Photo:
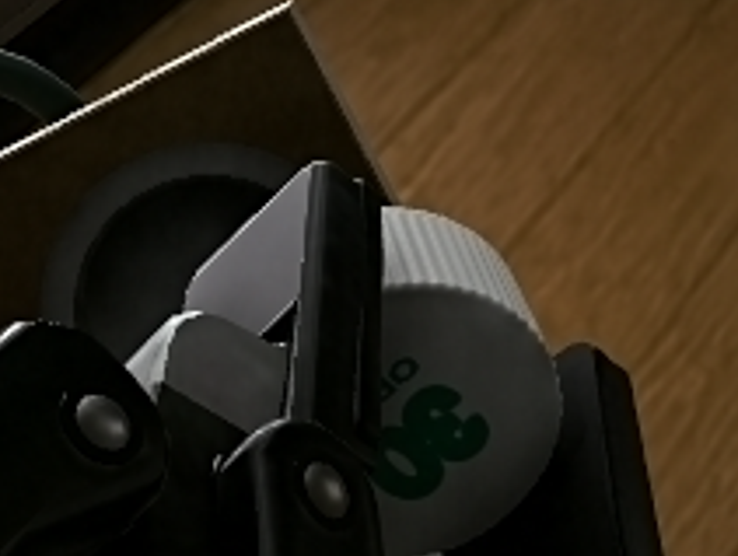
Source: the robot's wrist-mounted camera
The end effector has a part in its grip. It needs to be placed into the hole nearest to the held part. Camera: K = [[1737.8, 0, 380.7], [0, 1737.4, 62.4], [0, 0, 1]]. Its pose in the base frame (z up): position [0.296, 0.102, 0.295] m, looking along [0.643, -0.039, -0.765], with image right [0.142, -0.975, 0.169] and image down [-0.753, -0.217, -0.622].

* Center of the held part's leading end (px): (378, 342)
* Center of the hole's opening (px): (210, 310)
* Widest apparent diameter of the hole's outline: 274 px
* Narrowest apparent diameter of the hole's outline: 267 px
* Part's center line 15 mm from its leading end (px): (405, 425)
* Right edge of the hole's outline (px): (347, 309)
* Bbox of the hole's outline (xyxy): [73, 174, 347, 444]
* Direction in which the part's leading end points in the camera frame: [-0.17, -0.36, 0.92]
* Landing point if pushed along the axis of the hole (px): (372, 276)

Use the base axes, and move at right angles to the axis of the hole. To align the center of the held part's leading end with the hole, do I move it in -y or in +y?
+y

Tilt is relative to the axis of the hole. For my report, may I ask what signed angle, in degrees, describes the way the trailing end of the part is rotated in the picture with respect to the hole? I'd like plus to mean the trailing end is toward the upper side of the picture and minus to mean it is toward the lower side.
-16.4°

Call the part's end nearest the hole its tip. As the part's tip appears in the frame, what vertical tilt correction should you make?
Tip tilted down

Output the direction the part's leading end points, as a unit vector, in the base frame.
[0.83, 0.21, -0.51]

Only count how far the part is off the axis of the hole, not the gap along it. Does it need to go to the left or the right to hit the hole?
left

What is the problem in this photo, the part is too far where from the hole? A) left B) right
B

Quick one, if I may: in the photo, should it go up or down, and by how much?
Down, 4.0 mm

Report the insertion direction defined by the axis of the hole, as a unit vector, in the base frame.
[0.70, 0.00, -0.72]

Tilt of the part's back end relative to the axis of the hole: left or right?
Right

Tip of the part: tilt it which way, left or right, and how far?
8.5° to the right

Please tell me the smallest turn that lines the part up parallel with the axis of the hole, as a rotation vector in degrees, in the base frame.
[-9, 14, -8]
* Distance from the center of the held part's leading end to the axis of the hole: 19.6 mm
